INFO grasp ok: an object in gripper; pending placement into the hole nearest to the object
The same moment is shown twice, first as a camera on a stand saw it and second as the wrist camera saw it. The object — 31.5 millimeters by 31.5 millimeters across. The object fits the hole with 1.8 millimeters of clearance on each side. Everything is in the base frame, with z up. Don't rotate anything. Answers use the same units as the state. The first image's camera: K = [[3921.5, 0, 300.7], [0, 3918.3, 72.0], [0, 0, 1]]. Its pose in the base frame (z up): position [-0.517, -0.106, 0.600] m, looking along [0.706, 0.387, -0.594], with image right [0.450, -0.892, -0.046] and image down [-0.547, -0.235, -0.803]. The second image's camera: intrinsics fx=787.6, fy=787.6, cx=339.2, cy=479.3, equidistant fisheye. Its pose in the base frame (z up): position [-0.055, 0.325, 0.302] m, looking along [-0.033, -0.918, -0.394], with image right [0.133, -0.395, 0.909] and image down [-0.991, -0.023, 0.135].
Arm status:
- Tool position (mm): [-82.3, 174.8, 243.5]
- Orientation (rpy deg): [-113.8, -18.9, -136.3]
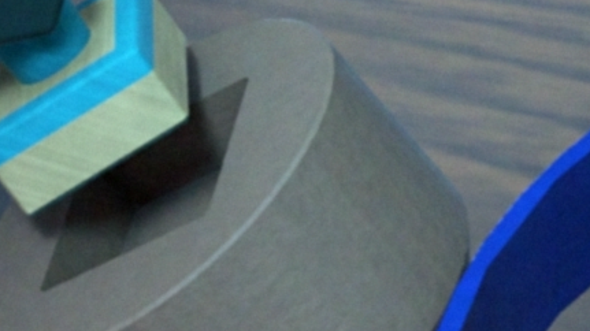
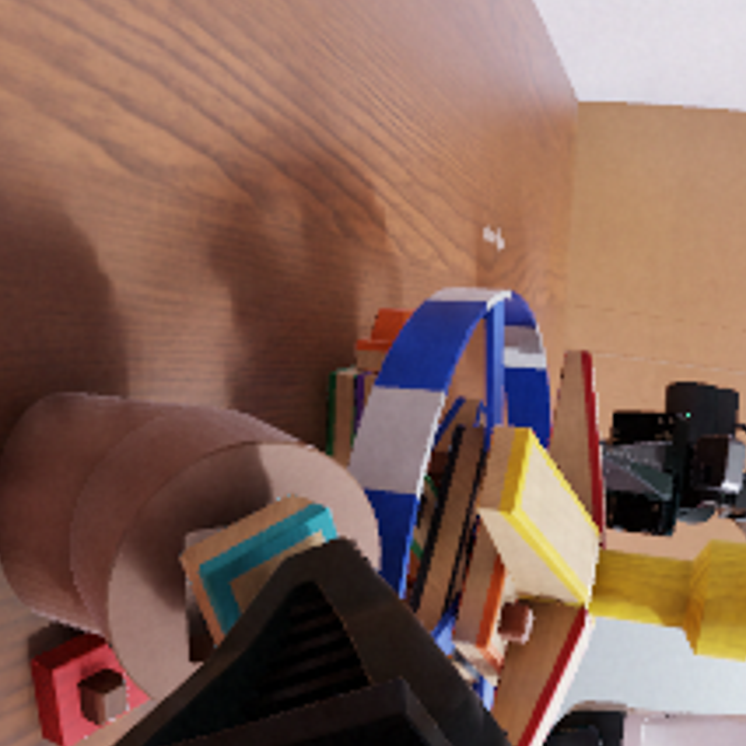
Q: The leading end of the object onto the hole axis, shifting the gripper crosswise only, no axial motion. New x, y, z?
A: [-88.4, 170.7, 244.8]

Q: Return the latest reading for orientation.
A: [-113.8, -18.9, -136.3]
